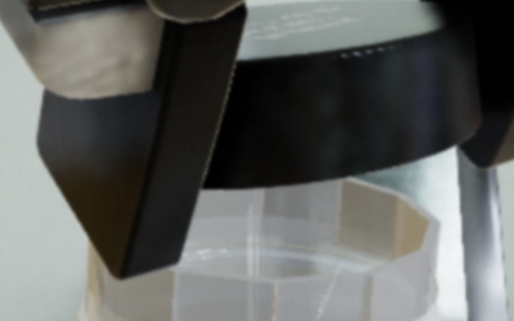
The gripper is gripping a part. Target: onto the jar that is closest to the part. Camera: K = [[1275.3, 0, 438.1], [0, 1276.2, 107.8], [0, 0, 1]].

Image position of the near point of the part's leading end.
(284, 187)
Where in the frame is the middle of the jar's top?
(269, 216)
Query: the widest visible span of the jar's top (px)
347 px
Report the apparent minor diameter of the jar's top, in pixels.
114 px
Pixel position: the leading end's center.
(288, 136)
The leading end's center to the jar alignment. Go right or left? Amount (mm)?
left, 2 mm
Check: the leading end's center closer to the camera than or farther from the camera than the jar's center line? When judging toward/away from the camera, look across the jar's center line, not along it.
farther
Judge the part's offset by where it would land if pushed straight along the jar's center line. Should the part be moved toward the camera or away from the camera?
toward the camera
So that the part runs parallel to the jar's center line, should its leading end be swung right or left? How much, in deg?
left, 9 degrees
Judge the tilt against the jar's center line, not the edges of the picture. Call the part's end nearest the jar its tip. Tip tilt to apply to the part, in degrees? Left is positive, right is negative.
+9°
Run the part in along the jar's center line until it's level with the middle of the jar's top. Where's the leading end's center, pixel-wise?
(284, 204)
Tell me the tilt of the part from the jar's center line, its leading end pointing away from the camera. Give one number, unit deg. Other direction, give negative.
-3
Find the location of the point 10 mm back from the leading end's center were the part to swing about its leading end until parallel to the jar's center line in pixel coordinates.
(293, 55)
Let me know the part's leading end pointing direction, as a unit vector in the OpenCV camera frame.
[0.08, 0.97, 0.21]
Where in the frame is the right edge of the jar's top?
(439, 225)
